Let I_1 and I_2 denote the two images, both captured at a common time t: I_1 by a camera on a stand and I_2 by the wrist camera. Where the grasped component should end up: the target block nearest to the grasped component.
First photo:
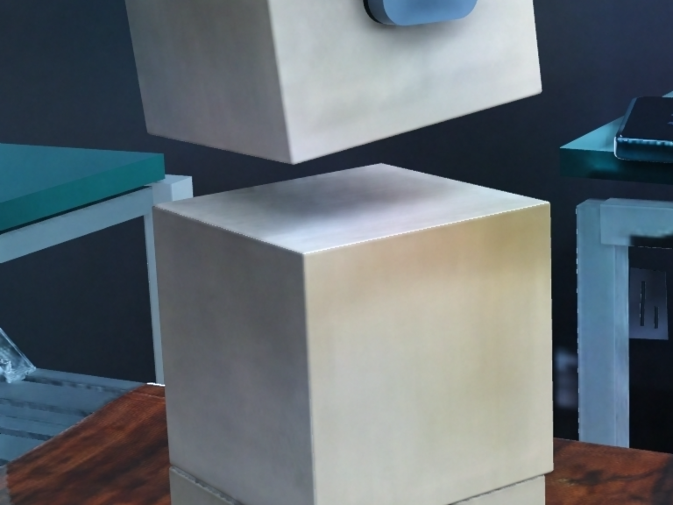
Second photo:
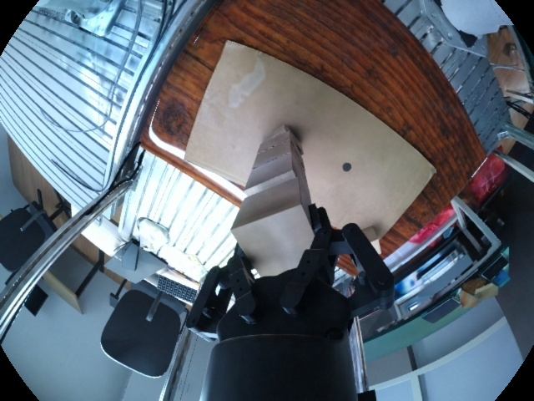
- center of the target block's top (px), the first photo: [346, 203]
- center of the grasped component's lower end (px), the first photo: [339, 114]
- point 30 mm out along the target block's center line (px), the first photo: [340, 58]
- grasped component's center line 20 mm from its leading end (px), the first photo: [325, 18]
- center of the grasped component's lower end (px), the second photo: [282, 212]
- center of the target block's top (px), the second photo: [279, 203]
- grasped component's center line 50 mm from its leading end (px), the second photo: [280, 241]
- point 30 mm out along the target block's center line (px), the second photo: [278, 219]
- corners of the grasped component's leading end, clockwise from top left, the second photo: [244, 197], [298, 176], [319, 225], [269, 242]
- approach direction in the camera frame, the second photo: [0.08, -0.52, 0.85]
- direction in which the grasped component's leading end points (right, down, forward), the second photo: [0.09, -0.43, 0.90]
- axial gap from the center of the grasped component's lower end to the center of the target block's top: 0.0180 m
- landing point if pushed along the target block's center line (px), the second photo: [282, 203]
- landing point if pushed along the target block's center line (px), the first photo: [343, 199]

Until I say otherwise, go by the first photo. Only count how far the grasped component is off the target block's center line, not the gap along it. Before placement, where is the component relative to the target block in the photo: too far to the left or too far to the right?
It's too far to the left.

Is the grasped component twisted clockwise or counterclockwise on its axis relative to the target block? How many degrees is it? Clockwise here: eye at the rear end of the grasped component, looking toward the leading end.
clockwise, 1°

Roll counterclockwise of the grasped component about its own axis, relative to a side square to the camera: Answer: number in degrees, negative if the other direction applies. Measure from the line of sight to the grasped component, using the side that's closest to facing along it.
32

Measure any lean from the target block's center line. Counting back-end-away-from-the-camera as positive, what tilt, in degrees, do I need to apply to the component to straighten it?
2 degrees

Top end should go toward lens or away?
away

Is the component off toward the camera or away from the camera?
away from the camera

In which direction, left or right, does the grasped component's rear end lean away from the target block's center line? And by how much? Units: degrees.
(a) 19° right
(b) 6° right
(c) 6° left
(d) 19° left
c

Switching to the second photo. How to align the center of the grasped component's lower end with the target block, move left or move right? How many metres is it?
left, 0.0037 m

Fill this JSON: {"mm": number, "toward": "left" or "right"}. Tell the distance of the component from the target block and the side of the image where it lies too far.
{"mm": 3.7, "toward": "right"}
